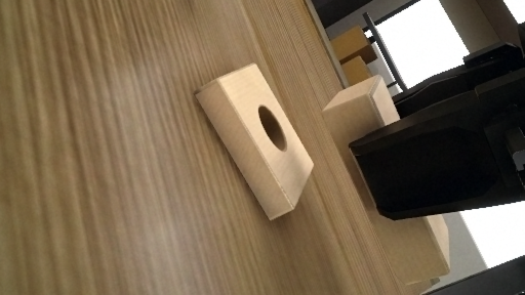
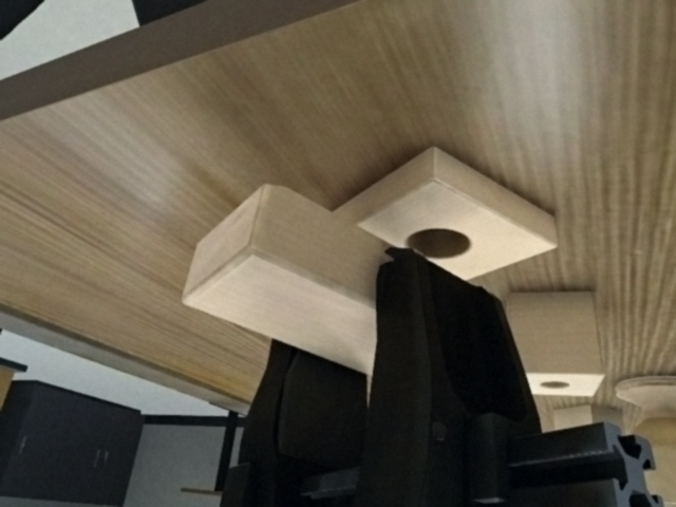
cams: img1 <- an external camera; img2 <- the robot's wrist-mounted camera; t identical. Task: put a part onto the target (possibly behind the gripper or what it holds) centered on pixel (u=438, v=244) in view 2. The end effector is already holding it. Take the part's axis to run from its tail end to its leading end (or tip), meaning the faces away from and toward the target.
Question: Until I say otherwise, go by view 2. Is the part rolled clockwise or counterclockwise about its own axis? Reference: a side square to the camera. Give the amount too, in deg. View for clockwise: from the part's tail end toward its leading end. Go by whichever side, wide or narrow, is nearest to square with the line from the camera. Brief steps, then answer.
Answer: Across its leading end, its midline runs from [227, 210] to [444, 313]
Square to the camera, that would run from [214, 253] to [483, 282]
So it's rolled about 34° clockwise
Answer: clockwise, 34 degrees

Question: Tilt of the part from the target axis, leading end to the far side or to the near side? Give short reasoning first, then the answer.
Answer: If it were straight, the part would be seen about 65° from end-on
It's seen about 59° from end-on
Its tail end leans 65 - 59 = 6° to the near side, so its leading end points to the far side
Answer: far side

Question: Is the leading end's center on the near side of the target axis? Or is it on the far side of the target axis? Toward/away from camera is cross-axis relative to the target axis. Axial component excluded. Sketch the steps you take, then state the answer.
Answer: View 2: leading end at [348, 268], target at [438, 244]
View 1: leading end at [366, 185], target at [273, 127]
Let g be the gap along the axis, d the offset away from view 2's camera, and s the offset to the right in view 2
s ≈ -21.6 mm
In view 2 it looks 5.5 mm out along the axis: 0.88 g + 0.47 d + 0.04 s = 5.5
In view 1 it looks 31.2 mm across the axis (down is positive): -0.72 d - 0.7 s = 31.2
Solving: g = 19.2 mm, d = -22.3 mm
Answer: near side

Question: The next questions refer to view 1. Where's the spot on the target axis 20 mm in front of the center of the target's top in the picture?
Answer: [324, 100]

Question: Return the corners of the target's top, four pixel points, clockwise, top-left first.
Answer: [216, 77], [255, 60], [315, 165], [295, 211]

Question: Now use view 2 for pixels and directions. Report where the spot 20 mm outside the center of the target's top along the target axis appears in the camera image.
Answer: [436, 313]

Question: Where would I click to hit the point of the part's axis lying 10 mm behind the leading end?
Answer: [344, 307]

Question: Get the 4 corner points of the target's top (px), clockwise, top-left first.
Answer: [323, 242], [432, 177], [561, 247], [441, 290]

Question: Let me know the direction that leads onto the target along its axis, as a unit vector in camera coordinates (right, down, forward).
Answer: [0.10, -0.89, 0.44]

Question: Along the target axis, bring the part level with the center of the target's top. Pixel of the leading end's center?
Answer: [355, 196]

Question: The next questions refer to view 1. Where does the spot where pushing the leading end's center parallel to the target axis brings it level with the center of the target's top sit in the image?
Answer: [316, 208]

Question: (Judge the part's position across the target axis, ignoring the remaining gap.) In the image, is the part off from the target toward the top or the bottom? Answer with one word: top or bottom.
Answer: bottom
